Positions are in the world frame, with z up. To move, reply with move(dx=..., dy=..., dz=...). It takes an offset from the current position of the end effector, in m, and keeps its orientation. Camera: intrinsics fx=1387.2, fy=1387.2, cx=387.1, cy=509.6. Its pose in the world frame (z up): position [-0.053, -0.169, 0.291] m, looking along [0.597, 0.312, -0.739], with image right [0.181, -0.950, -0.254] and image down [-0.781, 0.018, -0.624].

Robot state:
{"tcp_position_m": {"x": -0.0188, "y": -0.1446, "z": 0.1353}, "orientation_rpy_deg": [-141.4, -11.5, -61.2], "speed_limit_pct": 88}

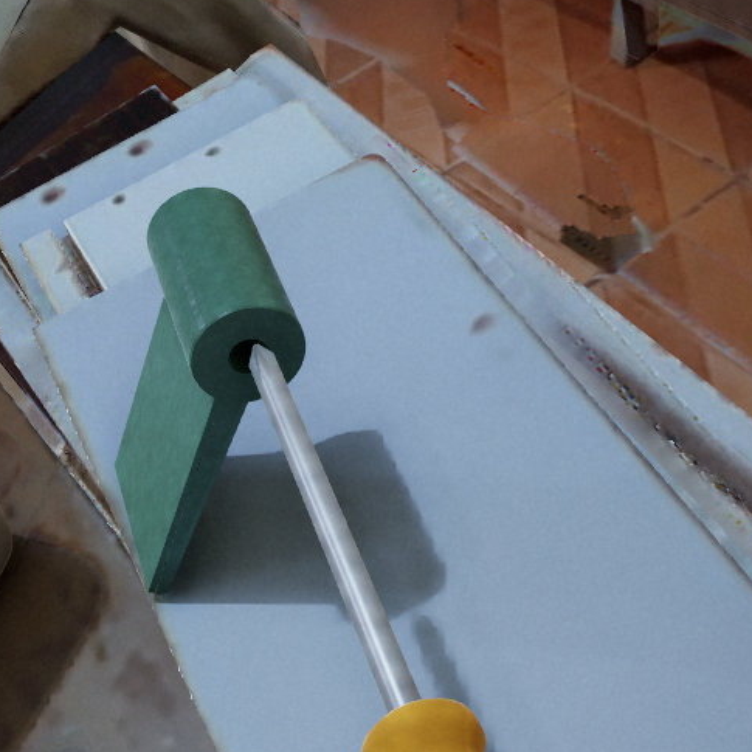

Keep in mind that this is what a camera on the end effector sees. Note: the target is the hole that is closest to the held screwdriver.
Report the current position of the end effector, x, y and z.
{"x": -0.0188, "y": -0.1446, "z": 0.1353}

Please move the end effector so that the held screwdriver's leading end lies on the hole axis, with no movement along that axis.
move(dx=-0.0010, dy=0.0017, dz=-0.0048)

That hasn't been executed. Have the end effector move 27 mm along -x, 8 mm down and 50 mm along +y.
move(dx=-0.0270, dy=0.0500, dz=-0.0080)
